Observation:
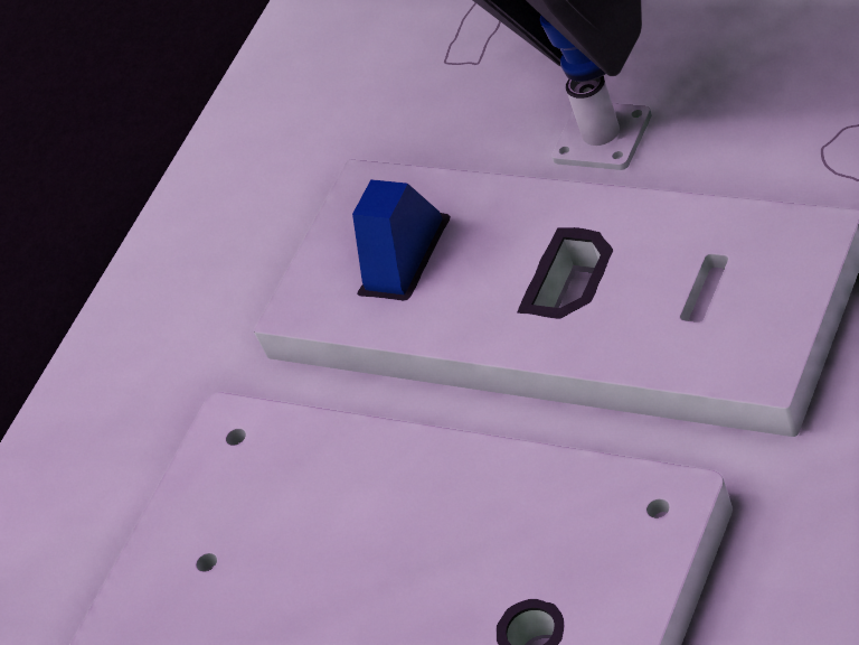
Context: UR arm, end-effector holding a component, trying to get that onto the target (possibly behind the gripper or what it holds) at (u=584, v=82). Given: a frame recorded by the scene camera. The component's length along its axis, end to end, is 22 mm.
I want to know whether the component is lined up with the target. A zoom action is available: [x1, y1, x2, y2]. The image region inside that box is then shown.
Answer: [530, 10, 650, 130]
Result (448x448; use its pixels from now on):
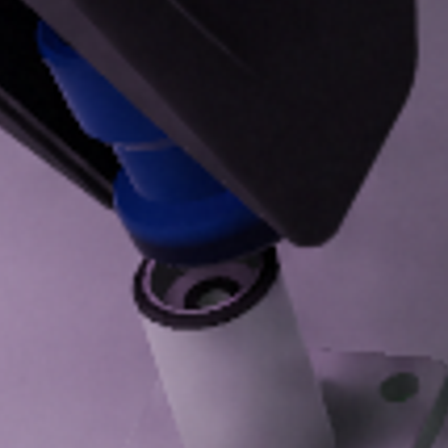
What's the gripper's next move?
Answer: Swing the component's back end 9° right and 10° towards the camera, pivoting on its lower end. Move the component 3.5 mm left and 2.2 mm towards the camera. Then push it straight on.
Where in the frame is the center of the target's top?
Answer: (203, 269)
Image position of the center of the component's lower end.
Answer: (245, 192)
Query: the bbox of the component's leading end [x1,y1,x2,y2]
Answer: [133, 112, 358, 274]
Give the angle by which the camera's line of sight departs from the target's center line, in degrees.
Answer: 49°
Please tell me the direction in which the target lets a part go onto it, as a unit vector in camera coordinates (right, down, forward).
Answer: [0.28, 0.64, 0.71]
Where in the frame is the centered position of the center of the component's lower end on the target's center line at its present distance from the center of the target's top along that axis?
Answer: (192, 236)
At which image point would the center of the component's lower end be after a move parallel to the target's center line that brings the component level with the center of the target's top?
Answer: (255, 225)
